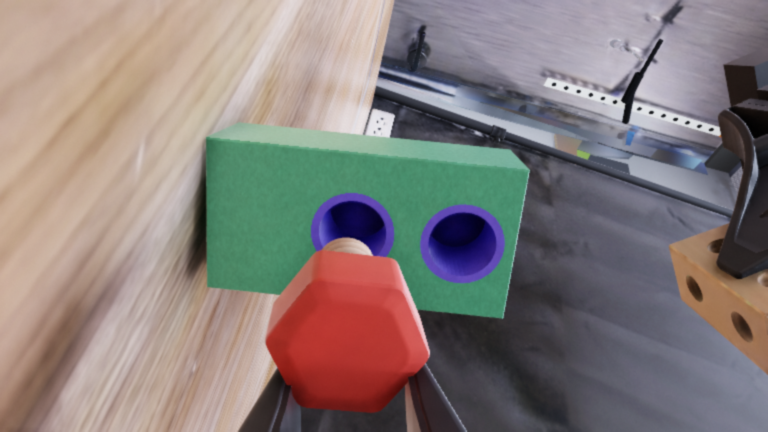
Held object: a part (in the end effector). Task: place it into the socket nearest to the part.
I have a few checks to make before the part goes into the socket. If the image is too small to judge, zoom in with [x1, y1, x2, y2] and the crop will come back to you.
[260, 170, 480, 390]
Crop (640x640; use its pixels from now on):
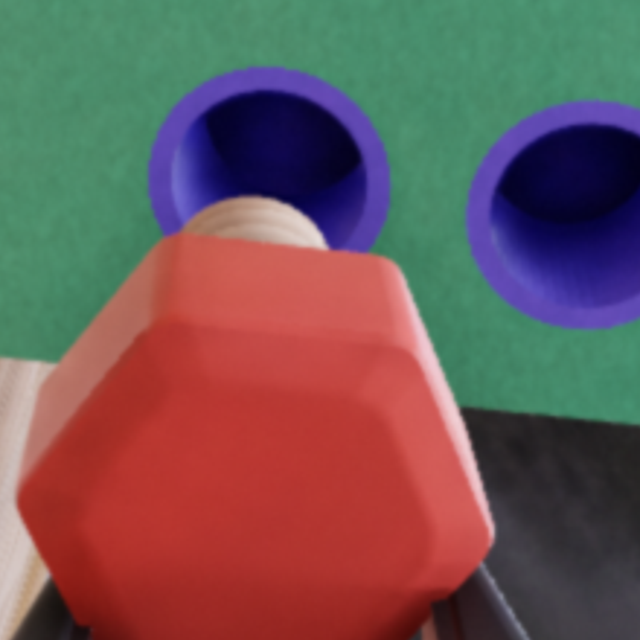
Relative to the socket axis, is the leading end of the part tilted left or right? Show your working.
Leading end at (248,268)
30 mm back along its center line: (256,487)
If it were straight, that would be at (187,475)
The difference has a component of 69.9 px right
At about 17.92 px/mm, that's 69.9 / 17.92 = 3.9 mm
Its tail end leans asin(3.9 / 30) = 7° that way, so its leading end points left
Answer: left
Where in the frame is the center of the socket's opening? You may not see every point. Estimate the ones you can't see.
(269,184)
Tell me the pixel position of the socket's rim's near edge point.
(296,94)
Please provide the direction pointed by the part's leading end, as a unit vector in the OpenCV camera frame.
[-0.08, -0.33, 0.94]
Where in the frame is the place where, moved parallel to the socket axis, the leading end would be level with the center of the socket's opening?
(273,184)
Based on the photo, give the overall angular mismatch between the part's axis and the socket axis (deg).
7°
